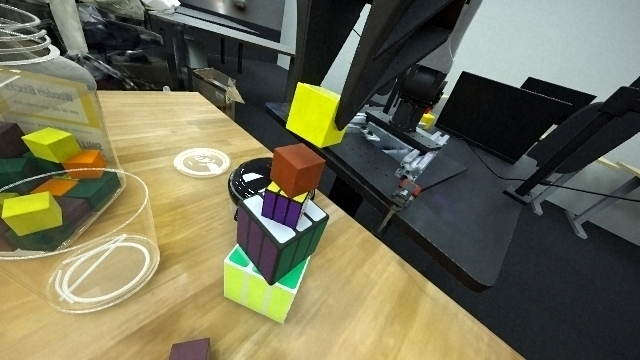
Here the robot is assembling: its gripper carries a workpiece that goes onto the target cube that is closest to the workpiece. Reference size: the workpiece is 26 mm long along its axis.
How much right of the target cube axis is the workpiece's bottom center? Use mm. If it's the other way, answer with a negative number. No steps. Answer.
5
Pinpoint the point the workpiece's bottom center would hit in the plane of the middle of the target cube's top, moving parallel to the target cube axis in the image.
[307, 160]
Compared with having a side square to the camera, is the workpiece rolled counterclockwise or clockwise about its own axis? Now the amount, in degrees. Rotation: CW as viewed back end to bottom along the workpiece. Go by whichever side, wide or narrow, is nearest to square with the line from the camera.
Clockwise, 28 degrees
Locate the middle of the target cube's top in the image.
[300, 154]
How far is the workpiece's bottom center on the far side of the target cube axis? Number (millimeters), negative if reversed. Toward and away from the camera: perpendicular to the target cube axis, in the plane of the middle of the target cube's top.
-5
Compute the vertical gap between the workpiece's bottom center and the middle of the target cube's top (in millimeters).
18 mm
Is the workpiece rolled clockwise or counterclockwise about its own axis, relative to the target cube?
Counterclockwise
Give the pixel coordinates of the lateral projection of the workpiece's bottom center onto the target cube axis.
[306, 130]
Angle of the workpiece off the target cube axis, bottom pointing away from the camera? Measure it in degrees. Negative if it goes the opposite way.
-6
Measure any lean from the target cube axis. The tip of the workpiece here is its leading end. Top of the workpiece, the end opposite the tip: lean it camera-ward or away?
Camera-ward
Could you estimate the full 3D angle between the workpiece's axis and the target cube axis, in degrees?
7 degrees
